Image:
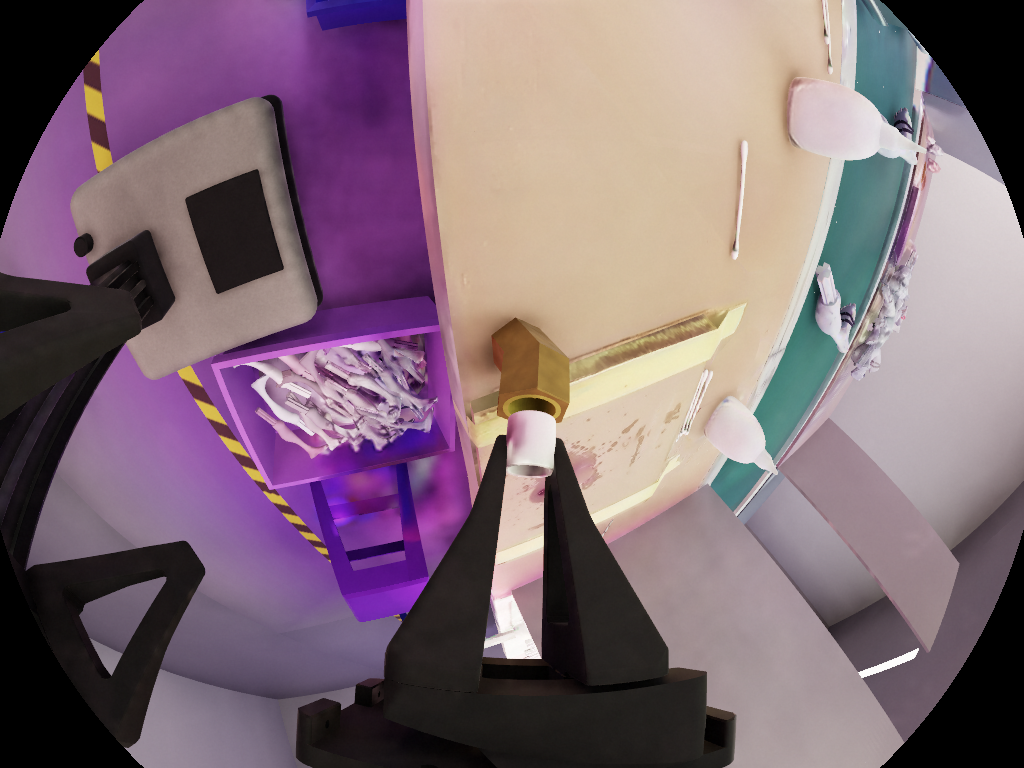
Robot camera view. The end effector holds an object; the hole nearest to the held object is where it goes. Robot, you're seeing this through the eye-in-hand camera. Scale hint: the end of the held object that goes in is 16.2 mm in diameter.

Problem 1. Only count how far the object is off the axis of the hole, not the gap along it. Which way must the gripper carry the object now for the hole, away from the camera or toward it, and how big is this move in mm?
Away from the camera, 8.6 mm.
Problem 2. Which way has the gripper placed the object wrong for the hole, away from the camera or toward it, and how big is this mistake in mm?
Toward the camera, 8.6 mm.
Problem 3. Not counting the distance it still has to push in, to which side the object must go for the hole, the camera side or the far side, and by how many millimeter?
To the far side, 8.6 mm.
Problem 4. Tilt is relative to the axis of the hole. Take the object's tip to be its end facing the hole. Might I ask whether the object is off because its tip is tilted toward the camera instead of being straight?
Yes
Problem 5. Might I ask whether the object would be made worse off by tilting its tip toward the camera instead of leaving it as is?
Yes
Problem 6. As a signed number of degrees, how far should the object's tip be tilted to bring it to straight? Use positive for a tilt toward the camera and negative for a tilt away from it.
-4°
